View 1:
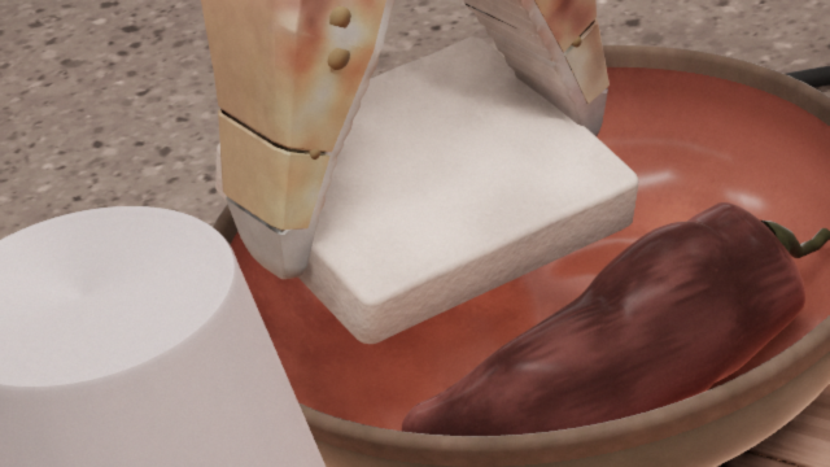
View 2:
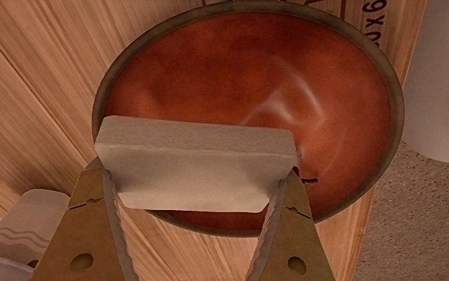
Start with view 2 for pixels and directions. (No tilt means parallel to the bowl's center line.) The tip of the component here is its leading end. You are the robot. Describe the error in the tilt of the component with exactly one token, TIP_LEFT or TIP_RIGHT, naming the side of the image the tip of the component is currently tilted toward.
TIP_LEFT
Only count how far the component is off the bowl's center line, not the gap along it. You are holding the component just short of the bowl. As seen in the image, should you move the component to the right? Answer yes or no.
Yes
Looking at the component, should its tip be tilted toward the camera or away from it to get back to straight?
away
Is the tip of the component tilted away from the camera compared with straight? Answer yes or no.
no
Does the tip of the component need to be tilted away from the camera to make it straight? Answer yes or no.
yes
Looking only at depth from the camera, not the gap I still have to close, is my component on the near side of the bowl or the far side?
It's on the near side.
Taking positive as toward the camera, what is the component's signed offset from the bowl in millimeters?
+15.1 mm
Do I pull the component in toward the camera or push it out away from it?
Push it out away from the camera, 15.1 mm.
